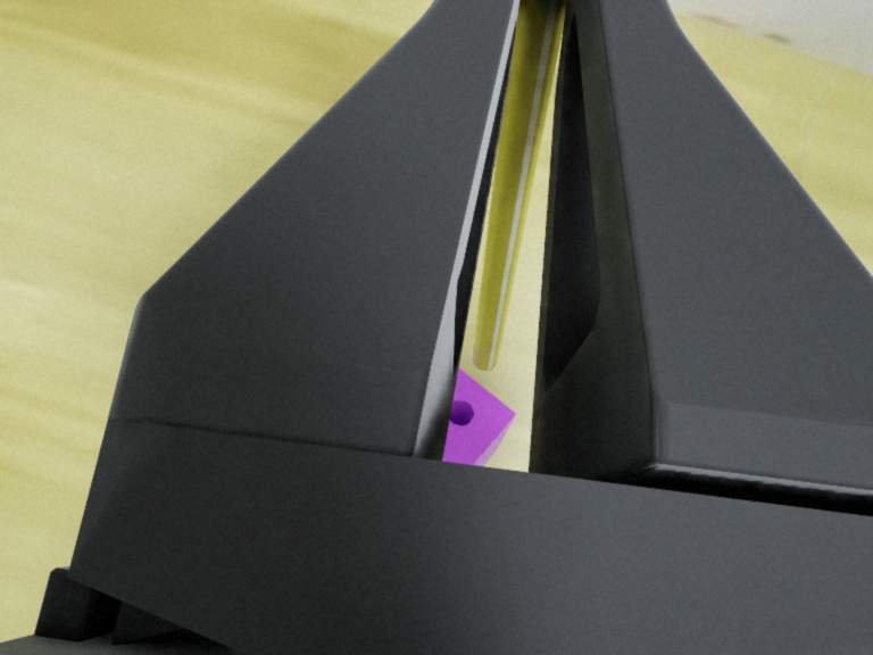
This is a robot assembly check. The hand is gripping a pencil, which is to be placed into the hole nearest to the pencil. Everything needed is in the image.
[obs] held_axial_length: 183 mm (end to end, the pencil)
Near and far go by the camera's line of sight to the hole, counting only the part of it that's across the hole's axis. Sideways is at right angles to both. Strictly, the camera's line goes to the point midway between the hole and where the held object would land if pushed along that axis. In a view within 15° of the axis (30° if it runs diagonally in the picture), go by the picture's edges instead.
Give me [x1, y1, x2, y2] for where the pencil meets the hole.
[380, 300, 540, 460]
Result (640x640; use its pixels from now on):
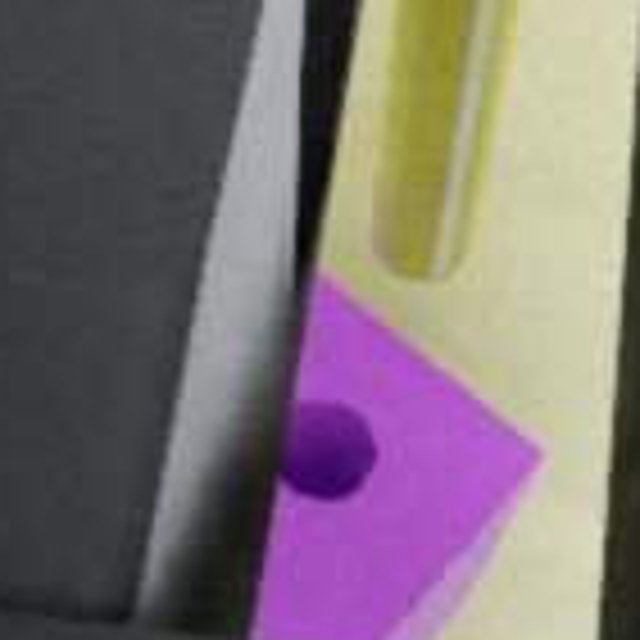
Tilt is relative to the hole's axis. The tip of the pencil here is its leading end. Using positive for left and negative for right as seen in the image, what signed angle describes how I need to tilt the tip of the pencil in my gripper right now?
6°
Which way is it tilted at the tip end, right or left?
right
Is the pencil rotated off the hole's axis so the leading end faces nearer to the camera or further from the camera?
Further
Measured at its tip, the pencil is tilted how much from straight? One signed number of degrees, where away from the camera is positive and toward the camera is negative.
+5°
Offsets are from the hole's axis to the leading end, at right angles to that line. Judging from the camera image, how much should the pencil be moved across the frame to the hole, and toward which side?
1.1 mm toward the left
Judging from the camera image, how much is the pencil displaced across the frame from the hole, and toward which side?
1.1 mm toward the right
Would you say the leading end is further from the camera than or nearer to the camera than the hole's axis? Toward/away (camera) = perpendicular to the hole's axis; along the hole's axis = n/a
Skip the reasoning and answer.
Further
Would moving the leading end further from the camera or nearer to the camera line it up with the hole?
Nearer
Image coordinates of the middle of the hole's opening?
(321, 449)
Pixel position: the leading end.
(422, 235)
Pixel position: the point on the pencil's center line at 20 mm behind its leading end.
(443, 98)
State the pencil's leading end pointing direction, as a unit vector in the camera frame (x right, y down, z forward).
[-0.01, 0.49, 0.87]
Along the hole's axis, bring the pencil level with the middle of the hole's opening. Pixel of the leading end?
(355, 401)
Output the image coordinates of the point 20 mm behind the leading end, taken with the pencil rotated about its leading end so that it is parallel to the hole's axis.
(481, 87)
